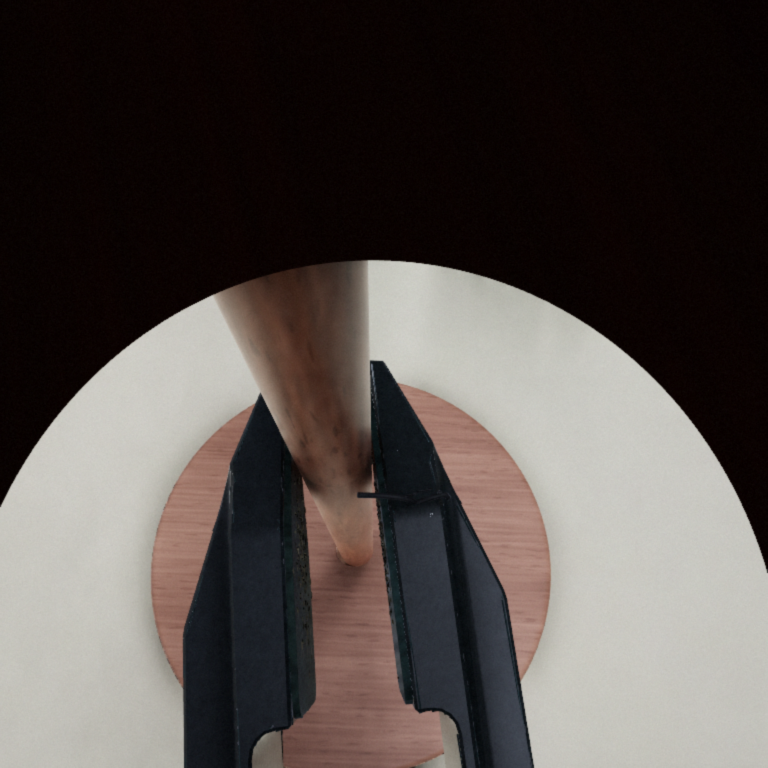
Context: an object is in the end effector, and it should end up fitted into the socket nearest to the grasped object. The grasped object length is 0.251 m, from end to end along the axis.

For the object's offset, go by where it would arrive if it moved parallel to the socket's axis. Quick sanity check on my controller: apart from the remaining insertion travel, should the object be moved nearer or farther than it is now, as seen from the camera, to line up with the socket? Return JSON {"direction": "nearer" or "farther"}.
{"direction": "farther"}
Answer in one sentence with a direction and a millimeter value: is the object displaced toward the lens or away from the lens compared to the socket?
It is displaced 1 mm toward the lens.
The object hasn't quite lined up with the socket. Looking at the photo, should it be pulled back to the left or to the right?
It should be pulled back to the left.
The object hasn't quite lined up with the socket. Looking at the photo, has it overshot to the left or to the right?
It has overshot to the right.
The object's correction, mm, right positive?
-1 mm
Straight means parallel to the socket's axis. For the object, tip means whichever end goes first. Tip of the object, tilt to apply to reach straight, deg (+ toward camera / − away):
10.2°
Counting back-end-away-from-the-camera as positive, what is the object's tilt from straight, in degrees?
-10.2 degrees
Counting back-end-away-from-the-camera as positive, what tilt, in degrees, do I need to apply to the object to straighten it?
10.2 degrees
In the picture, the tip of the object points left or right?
right
